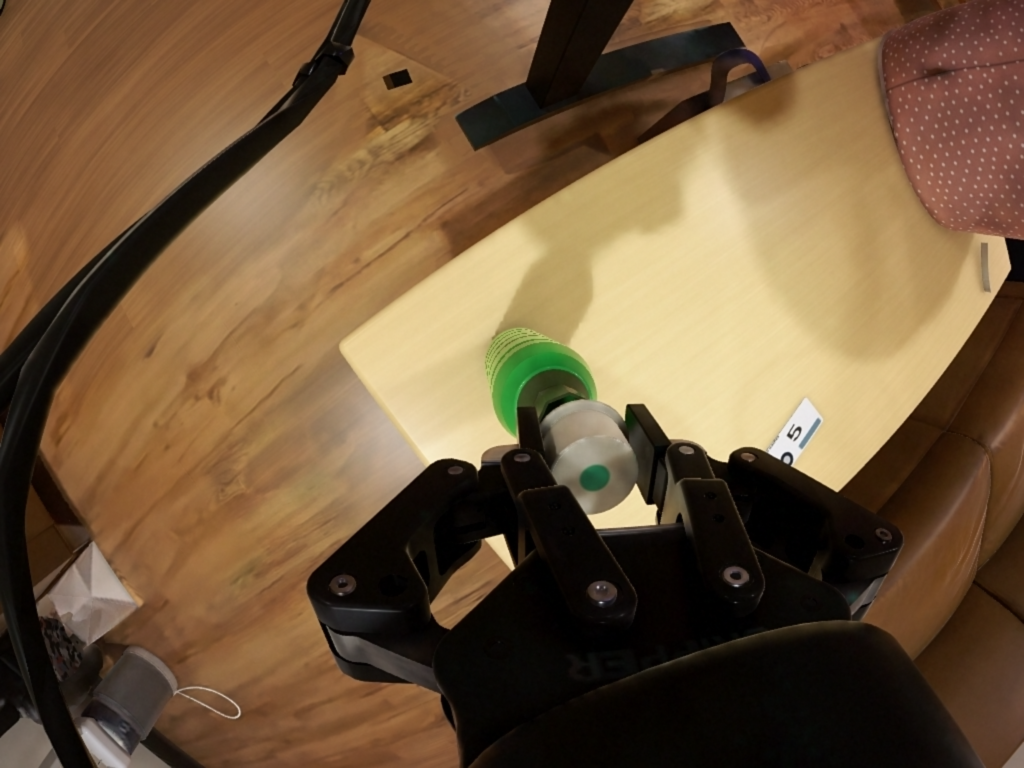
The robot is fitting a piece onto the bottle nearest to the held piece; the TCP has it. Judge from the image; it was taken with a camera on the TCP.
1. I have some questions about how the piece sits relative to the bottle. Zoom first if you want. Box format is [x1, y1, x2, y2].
[460, 310, 640, 490]
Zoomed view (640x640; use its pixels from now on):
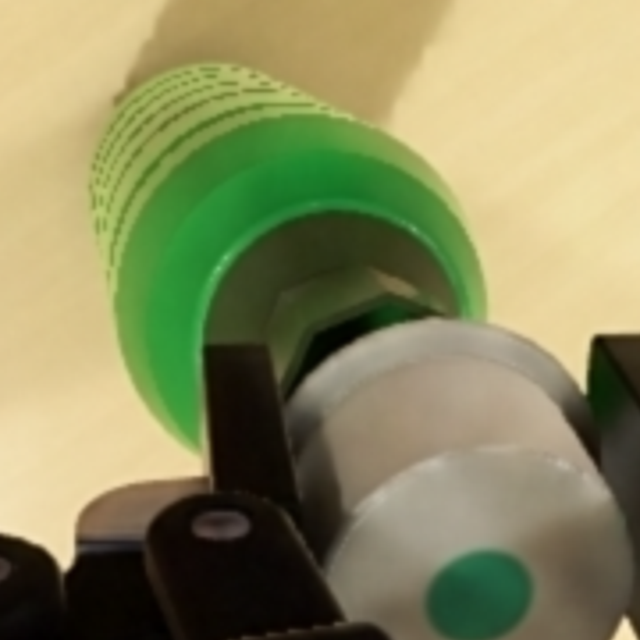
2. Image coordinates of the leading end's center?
(430, 478)
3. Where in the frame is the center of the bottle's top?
(383, 404)
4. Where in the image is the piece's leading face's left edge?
(254, 482)
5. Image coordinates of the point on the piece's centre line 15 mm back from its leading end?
(461, 551)
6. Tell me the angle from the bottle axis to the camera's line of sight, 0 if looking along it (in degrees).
20
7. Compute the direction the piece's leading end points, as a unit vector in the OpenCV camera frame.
[-0.06, -0.34, 0.94]
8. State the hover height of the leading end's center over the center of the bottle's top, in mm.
39.6
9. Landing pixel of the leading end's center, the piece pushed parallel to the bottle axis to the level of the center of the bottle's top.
(353, 381)
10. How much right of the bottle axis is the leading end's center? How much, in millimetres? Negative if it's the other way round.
-4.0
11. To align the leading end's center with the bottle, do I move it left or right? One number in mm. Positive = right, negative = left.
4.0
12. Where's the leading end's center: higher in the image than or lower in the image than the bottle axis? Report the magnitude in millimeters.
3.1 mm higher
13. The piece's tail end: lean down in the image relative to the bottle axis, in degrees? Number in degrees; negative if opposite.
9
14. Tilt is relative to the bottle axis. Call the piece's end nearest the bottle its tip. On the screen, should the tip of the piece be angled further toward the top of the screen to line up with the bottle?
No
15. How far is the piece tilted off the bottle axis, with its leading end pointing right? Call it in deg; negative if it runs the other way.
2
